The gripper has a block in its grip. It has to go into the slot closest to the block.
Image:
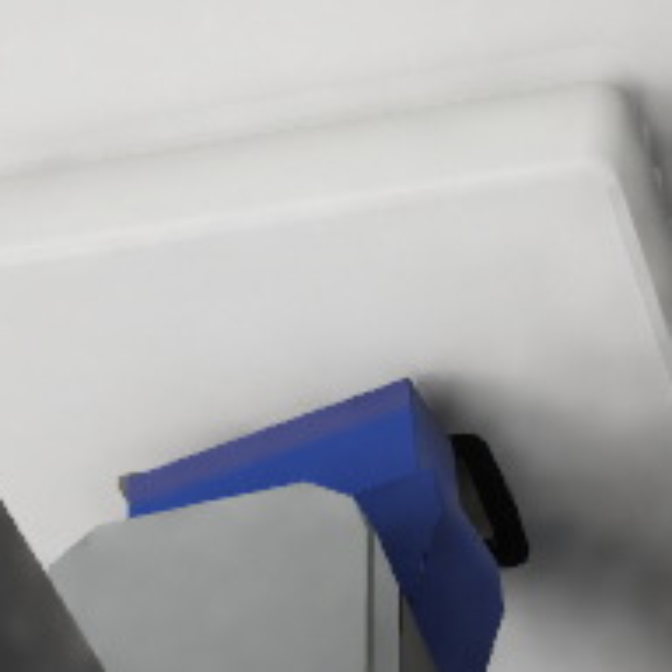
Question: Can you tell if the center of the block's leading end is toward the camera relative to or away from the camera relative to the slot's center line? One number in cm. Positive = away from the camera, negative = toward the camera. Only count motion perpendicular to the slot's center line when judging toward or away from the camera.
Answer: -0.80
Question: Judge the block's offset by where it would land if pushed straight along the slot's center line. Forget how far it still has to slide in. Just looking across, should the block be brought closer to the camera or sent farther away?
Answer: farther away
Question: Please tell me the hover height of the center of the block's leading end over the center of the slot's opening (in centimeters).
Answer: 0.30 cm
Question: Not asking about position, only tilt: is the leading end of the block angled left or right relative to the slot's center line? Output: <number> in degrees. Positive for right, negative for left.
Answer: -11
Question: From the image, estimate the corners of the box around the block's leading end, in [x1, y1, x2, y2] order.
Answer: [126, 376, 453, 542]
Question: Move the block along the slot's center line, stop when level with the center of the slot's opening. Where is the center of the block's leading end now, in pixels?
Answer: (296, 425)
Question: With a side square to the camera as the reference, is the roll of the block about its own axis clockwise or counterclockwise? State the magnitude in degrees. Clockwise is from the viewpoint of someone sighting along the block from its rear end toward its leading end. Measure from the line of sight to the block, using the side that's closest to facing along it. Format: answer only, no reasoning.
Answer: Counterclockwise, 23°
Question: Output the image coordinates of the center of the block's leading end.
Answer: (289, 461)
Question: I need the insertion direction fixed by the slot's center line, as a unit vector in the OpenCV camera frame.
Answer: [0.15, -0.64, 0.75]
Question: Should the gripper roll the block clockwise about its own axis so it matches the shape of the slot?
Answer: Yes
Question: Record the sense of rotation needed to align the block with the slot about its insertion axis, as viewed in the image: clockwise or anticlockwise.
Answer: clockwise
